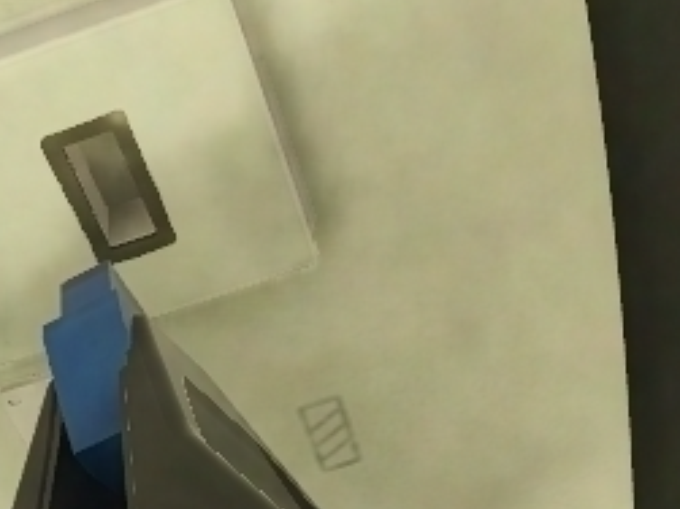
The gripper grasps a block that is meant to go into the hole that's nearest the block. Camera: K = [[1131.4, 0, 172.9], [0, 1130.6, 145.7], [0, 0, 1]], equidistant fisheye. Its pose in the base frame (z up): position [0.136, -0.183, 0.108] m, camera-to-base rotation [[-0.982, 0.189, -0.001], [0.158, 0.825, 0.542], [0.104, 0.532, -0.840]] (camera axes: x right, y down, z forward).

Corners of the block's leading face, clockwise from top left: (59, 284), (108, 258), (184, 367), (138, 390)
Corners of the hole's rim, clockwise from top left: (61, 147), (112, 129), (158, 235), (110, 251)
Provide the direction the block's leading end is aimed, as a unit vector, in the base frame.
[0.00, 0.14, -0.99]
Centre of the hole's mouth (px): (111, 192)
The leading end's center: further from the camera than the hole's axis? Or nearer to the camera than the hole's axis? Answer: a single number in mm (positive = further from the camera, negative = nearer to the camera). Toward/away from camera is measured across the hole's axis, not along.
-0.2
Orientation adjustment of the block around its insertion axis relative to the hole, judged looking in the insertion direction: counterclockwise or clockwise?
clockwise
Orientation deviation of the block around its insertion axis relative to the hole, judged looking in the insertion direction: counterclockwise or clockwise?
counterclockwise
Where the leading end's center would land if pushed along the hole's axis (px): (109, 191)
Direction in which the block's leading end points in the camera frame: [-0.08, -0.42, 0.91]
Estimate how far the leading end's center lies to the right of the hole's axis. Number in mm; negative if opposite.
-0.2
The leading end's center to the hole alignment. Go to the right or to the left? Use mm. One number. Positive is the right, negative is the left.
0.2
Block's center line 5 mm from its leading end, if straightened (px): (126, 355)
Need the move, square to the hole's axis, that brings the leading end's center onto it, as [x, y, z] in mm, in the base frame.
[-0.2, 0.2, 0.0]
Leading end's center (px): (123, 327)
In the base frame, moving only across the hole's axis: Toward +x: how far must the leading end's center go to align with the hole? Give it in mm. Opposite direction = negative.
-0.2
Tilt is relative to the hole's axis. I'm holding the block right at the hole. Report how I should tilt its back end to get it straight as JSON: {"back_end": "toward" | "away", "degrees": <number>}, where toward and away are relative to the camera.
{"back_end": "away", "degrees": 8}
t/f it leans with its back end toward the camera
true
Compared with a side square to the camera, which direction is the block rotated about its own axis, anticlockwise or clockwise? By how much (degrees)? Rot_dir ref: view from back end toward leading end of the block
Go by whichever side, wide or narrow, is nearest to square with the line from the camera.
26° anticlockwise
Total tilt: 8°
